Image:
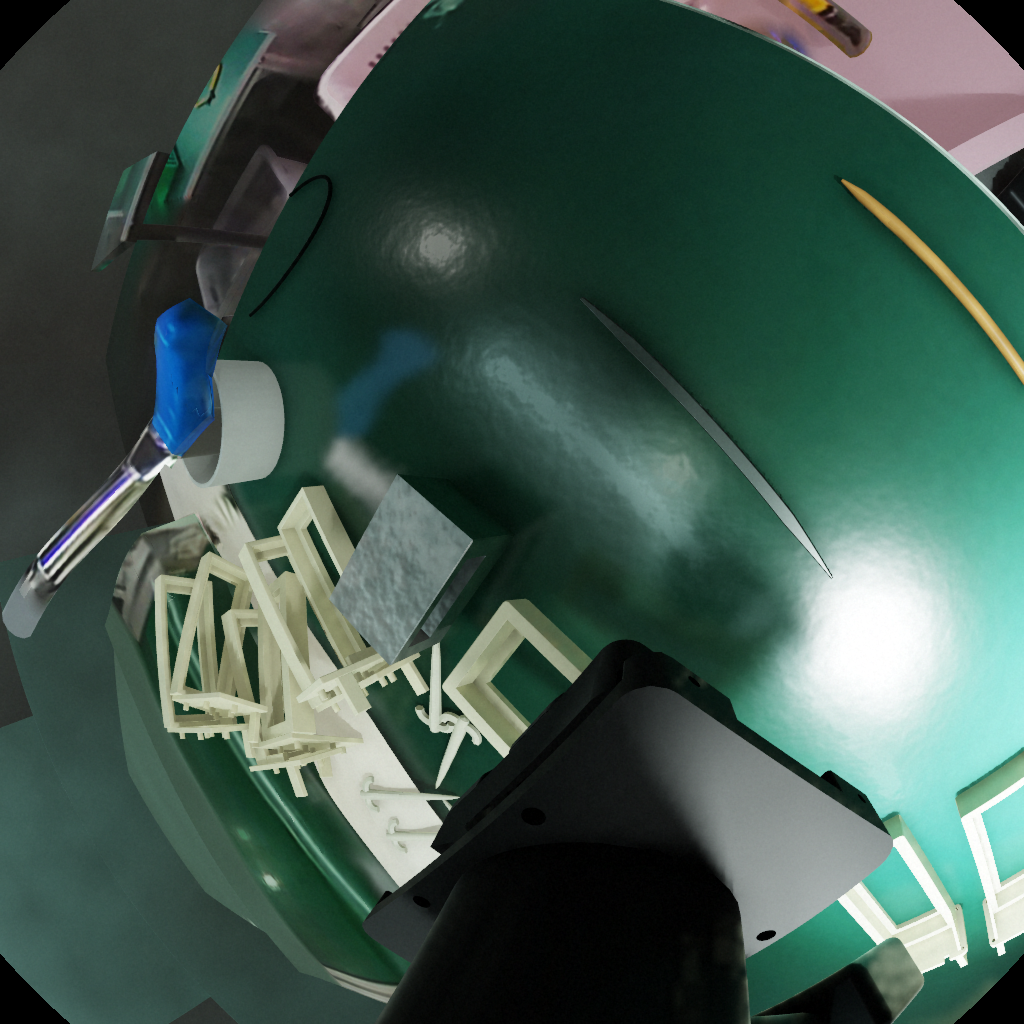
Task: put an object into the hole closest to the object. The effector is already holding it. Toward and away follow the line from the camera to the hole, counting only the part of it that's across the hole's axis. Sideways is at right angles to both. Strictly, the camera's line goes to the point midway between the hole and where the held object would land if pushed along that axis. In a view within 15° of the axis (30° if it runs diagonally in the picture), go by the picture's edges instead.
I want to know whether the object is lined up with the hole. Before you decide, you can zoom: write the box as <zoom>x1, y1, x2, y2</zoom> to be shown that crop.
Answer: <zoom>370, 530, 600, 760</zoom>
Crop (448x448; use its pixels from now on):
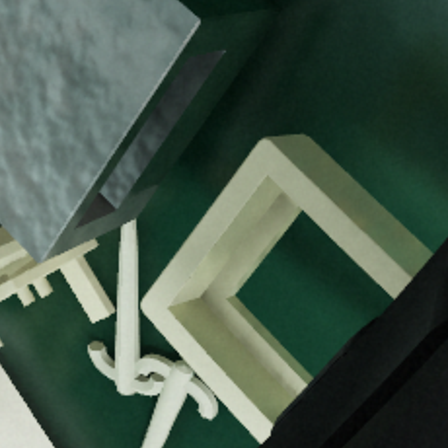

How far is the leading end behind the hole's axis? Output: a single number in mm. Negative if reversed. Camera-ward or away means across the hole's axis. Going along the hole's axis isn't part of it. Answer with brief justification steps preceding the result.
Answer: Leading end at (218, 220), hole at (148, 141)
Gap along the axis ≈ 26.7 mm
Pushed straight in, it lands at (132, 141)
Its miss has a component of 12.0 px toward the viewer
Scale that way ≈ 1.26 px/mm
Offset = 12.0 / 1.26 = 9.5 mm
So: -9.5

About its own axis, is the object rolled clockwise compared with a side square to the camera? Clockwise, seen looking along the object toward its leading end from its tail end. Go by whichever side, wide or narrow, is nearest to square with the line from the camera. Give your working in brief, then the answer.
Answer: Across its leading end, its midline runs from (159, 298) to (283, 132)
Square to the camera, that would run from (131, 298) to (303, 141)
So it's rolled about 30° anticlockwise
So: no

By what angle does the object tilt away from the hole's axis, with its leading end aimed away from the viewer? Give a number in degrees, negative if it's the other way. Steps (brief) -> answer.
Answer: If it were straight, the object would be seen about 80° from end-on
It's seen about 70° from end-on
Its tail end leans 80 - 70 = 10° toward the viewer, so its leading end points away from the viewer
So: 10

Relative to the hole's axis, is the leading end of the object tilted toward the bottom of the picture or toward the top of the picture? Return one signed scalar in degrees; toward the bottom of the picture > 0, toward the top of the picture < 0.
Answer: -4

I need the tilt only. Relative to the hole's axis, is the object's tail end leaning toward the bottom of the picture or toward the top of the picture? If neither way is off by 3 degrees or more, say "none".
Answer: down
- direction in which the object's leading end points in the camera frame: [-0.67, -0.58, 0.47]
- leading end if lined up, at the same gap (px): (231, 216)
